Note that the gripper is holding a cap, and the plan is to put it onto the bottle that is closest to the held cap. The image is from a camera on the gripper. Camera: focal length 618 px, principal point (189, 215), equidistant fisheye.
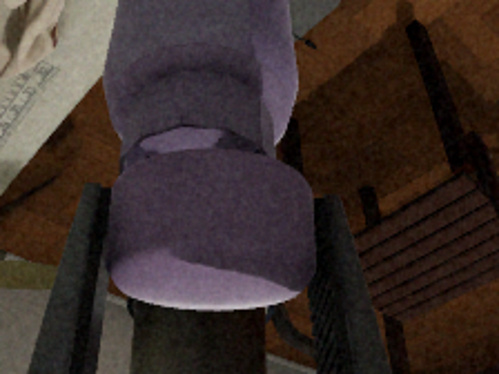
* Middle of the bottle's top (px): (196, 179)
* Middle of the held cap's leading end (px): (211, 194)
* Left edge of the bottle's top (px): (117, 177)
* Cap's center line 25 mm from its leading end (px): (210, 281)
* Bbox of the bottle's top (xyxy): [119, 124, 275, 225]
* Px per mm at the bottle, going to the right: 3.2
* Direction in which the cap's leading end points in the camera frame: [0.03, -0.92, 0.38]
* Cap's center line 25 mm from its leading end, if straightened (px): (210, 271)
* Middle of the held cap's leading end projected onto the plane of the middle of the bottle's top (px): (212, 152)

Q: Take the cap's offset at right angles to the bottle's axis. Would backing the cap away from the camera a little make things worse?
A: No

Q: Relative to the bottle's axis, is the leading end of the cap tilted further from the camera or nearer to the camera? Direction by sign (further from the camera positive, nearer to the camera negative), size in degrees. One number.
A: -14
